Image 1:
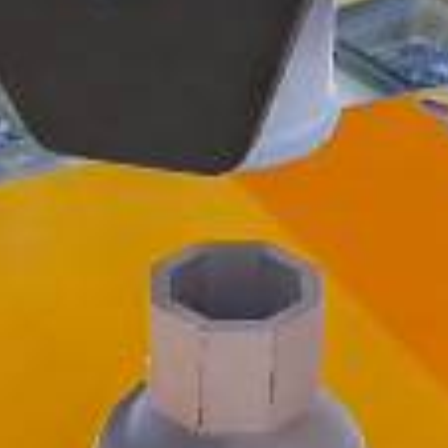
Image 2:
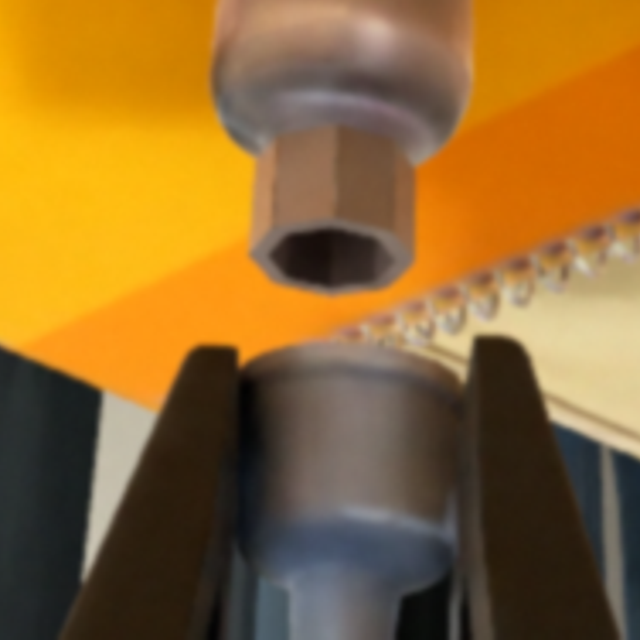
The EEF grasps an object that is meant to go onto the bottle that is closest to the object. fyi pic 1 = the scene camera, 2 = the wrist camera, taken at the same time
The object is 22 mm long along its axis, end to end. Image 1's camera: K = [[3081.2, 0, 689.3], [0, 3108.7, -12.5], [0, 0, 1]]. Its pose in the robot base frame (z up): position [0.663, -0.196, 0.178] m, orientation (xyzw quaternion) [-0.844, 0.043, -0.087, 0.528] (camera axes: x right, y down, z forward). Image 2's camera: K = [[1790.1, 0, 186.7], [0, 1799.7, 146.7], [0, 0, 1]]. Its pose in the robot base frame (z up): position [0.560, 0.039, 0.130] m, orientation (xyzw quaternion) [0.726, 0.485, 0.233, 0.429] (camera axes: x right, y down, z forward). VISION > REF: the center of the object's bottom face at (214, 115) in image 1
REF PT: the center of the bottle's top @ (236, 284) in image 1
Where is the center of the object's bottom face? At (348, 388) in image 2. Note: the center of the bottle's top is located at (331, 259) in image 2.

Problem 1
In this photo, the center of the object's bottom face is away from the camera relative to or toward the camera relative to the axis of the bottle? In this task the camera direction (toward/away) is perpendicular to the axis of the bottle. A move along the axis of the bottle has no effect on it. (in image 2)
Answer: toward
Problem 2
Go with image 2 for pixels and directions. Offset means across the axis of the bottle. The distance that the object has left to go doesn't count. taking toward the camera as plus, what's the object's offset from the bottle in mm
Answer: +2.7 mm
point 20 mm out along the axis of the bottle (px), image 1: (248, 29)
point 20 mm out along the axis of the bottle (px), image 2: (321, 505)
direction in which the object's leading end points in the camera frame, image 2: [0.08, -0.85, 0.52]
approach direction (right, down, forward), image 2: [0.08, -0.85, 0.52]
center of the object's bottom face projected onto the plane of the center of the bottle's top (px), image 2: (353, 243)
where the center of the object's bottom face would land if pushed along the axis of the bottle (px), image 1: (208, 265)
